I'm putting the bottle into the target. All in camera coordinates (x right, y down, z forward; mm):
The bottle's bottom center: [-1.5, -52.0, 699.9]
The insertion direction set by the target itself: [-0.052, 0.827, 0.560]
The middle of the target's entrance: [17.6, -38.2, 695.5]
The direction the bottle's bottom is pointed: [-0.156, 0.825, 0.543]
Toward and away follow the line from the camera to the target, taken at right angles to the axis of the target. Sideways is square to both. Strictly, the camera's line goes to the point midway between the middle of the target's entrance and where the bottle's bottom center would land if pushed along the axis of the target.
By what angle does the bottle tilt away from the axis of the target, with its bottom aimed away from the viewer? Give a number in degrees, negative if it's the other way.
-1

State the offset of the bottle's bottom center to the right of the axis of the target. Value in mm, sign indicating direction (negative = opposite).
-20

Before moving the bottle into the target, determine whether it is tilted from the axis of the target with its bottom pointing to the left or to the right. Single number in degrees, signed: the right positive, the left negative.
-6

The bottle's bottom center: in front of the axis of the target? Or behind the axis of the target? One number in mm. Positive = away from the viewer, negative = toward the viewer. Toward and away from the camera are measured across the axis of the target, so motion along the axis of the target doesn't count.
11
